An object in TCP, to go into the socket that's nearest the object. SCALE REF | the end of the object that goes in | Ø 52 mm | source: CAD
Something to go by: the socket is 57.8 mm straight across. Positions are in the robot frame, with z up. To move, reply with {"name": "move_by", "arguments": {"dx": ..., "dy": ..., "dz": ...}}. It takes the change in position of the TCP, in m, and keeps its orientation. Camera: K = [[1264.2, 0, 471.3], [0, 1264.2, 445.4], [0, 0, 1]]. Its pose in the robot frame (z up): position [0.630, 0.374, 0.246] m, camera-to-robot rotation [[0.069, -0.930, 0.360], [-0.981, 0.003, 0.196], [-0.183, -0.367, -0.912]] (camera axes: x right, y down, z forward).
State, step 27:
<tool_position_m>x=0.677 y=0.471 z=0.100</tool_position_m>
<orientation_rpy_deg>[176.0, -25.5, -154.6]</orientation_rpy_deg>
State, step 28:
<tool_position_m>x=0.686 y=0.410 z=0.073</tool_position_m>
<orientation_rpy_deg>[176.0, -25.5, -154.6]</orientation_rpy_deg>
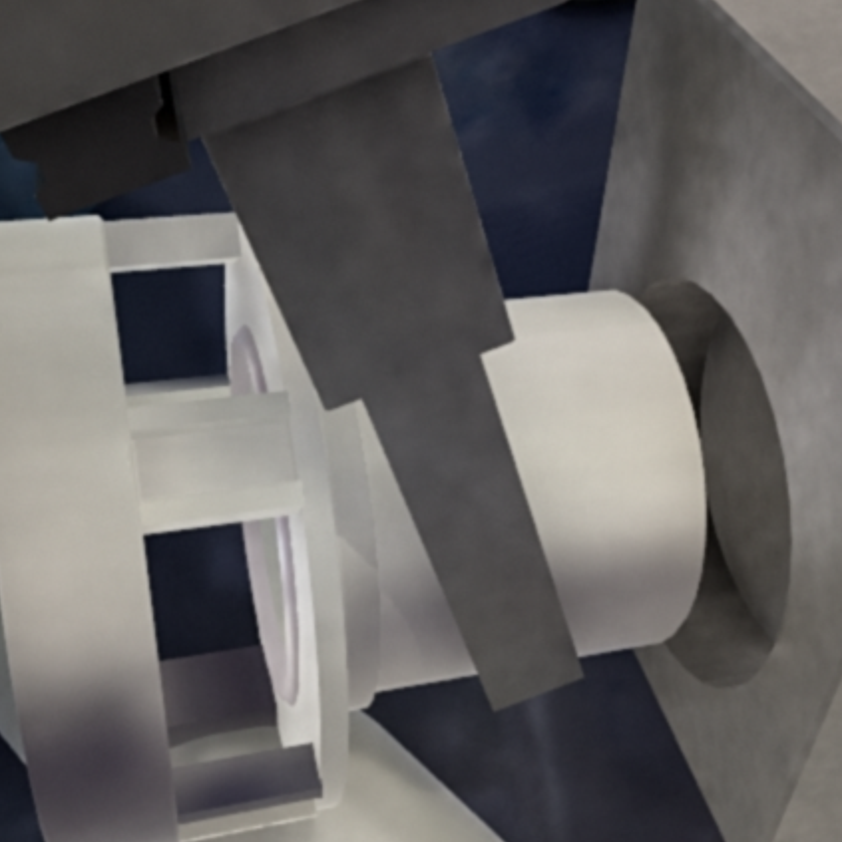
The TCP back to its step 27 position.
{"name": "move_by", "arguments": {"dx": -0.009, "dy": 0.061, "dz": 0.027}}
